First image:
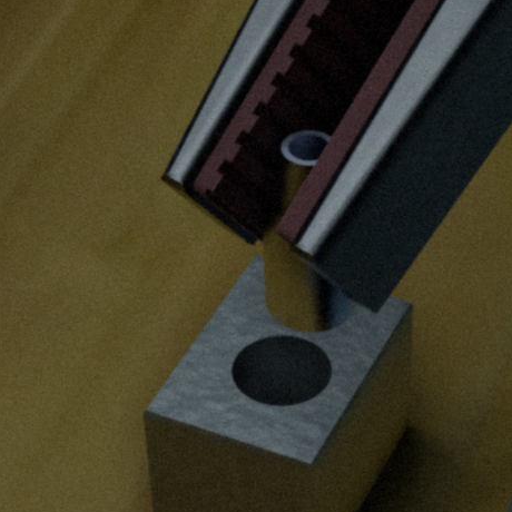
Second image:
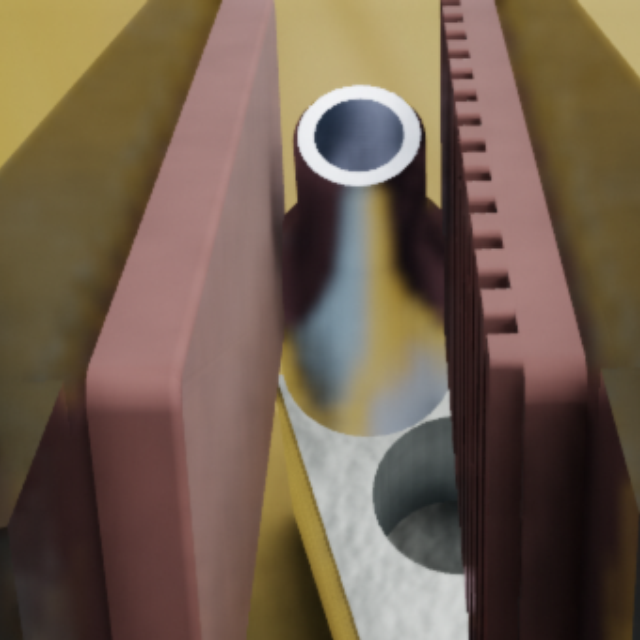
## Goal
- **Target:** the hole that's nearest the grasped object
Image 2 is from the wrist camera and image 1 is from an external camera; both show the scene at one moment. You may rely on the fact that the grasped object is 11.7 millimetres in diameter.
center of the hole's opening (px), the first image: (282, 370)
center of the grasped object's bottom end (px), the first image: (311, 303)
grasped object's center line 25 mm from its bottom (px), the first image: (309, 147)
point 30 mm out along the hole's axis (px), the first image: (276, 200)
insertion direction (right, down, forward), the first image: [-0.05, 0.65, 0.76]
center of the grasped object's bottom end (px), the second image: (368, 364)
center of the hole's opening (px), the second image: (461, 493)
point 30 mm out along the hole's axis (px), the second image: (471, 273)
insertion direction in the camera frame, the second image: [0.05, 0.42, 0.90]
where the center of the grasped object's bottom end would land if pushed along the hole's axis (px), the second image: (374, 479)
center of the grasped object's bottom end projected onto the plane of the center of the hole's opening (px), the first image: (312, 397)
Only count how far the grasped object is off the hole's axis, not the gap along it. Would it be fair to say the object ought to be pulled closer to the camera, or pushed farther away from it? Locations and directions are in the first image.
pushed
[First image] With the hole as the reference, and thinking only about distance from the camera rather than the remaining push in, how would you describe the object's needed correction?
Further from the camera
